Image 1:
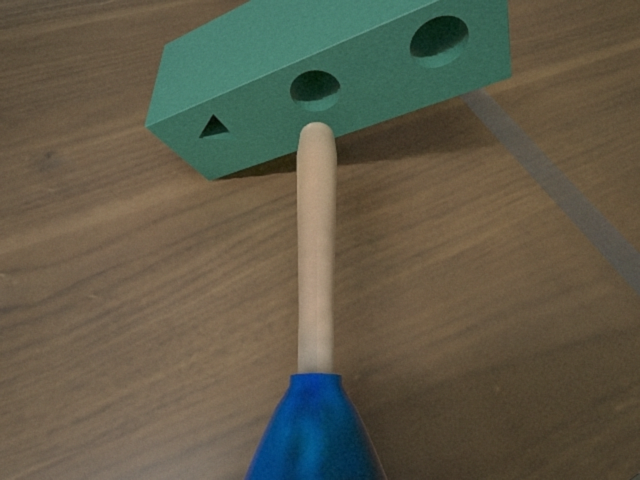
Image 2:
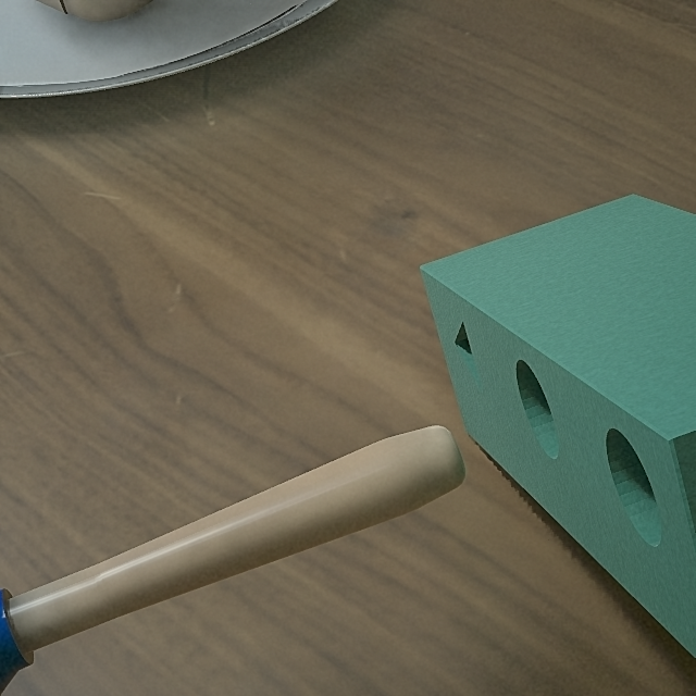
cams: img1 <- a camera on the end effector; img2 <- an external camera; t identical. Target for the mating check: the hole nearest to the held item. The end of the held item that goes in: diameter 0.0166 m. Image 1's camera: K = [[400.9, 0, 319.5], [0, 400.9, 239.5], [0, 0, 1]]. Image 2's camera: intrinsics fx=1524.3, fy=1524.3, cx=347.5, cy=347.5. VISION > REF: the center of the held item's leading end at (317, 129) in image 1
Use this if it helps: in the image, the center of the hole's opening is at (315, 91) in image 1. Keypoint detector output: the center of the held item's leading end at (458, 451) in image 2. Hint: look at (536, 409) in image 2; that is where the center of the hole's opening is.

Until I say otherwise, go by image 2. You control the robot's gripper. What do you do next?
Swing the held item's back end 2° up in the image and 5° closer to the camera, pivoting on its leading end. Shift the held item 2.9 mm up in the image and 2.6 mm closer to the camera. Then slide it straight in.
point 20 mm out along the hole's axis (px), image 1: (316, 125)
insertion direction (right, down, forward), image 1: [-0.02, -0.88, 0.48]
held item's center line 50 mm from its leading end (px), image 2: (241, 538)
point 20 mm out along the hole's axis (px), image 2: (450, 439)
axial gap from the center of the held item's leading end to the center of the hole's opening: 18.7 mm
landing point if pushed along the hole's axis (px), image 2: (538, 422)
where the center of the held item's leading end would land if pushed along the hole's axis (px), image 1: (316, 98)
